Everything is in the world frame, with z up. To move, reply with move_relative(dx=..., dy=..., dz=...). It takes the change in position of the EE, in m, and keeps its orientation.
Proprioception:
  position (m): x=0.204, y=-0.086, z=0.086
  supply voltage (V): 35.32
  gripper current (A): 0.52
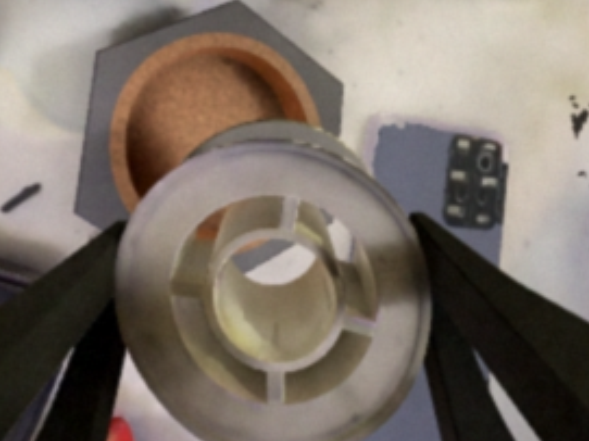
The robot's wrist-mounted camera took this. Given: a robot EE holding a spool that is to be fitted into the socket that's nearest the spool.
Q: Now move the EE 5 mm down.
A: move_relative(dx=0.000, dy=0.000, dz=-0.005)
